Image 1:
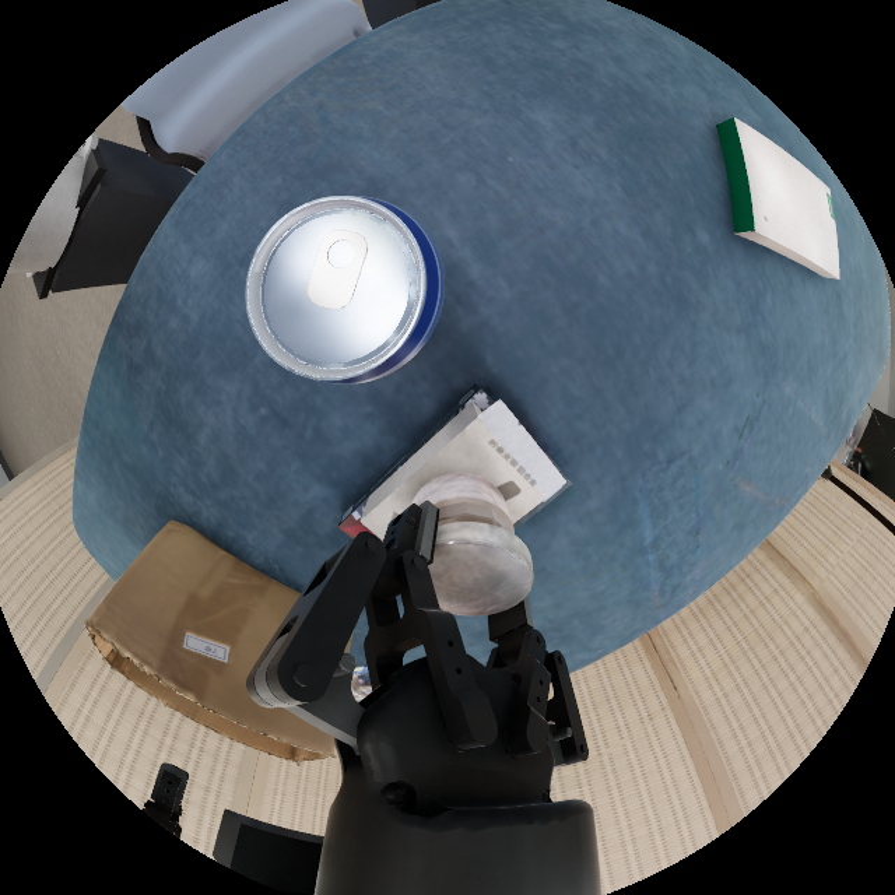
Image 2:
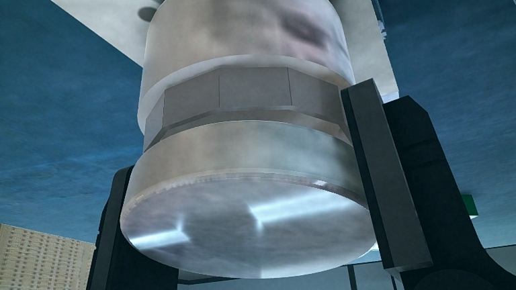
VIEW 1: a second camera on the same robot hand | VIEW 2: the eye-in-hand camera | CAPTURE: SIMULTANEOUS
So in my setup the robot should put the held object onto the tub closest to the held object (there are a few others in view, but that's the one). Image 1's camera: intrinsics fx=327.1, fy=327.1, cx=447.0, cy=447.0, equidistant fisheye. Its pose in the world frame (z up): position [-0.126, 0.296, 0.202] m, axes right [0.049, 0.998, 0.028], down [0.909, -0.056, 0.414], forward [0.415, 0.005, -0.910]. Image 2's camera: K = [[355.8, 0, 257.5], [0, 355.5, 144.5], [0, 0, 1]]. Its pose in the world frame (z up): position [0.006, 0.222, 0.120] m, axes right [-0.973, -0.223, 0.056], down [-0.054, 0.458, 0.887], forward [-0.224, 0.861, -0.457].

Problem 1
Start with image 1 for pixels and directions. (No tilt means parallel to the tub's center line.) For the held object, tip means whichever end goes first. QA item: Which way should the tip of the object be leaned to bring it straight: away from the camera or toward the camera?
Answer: The tip should be leaned 5° away from the camera.
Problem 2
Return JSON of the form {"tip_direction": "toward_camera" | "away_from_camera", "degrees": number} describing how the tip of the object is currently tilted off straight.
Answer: {"tip_direction": "toward_camera", "degrees": 5}
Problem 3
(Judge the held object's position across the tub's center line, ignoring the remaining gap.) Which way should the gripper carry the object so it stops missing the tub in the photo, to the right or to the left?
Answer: It should carry it to the left.
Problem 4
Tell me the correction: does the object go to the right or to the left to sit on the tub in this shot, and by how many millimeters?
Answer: To the left, 3.2 millimeters
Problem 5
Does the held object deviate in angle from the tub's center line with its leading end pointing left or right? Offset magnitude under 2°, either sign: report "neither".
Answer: Right
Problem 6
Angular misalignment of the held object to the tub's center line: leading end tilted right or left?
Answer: Right
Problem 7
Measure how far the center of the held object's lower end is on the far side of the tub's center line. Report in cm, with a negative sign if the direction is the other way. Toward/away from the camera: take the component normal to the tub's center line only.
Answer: -0.04
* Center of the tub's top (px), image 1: [462, 555]
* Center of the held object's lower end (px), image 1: [470, 564]
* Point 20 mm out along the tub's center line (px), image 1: [465, 585]
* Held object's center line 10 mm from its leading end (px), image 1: [468, 580]
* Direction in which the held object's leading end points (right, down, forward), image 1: [0.11, -0.50, 0.86]
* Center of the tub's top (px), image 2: [252, 162]
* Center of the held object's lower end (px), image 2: [253, 194]
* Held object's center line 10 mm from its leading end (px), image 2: [253, 232]
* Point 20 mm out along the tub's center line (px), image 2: [256, 244]
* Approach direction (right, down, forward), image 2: [-0.06, -0.89, 0.46]
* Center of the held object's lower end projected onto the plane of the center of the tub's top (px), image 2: [252, 167]
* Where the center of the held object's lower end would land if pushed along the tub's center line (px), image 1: [469, 554]
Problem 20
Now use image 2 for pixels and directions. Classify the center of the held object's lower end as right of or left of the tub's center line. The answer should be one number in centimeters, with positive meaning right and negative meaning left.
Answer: -0.01
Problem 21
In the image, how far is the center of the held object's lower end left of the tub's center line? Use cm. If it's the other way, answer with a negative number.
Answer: +0.01
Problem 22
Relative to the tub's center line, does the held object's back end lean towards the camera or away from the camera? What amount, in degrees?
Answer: Towards, 9°
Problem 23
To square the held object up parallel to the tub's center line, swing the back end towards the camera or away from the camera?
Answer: Away
